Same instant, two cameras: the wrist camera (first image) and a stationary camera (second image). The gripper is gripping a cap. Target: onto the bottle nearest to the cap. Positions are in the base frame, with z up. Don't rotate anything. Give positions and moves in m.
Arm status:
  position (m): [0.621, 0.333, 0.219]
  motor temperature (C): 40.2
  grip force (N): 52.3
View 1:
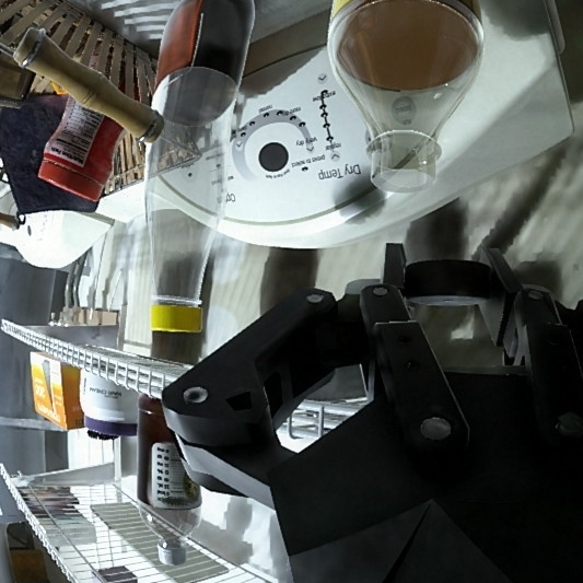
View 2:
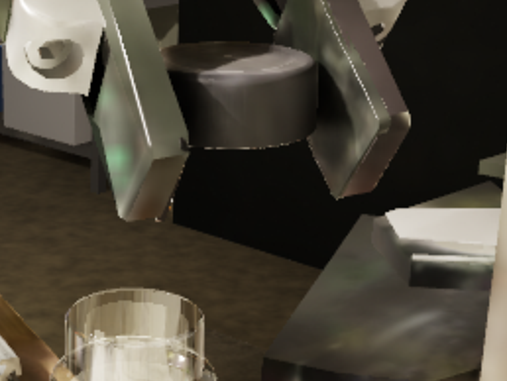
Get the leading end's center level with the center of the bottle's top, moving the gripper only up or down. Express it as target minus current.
[0.000, 0.000, -0.033]
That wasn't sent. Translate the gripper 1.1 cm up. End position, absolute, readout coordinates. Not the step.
[0.621, 0.333, 0.230]
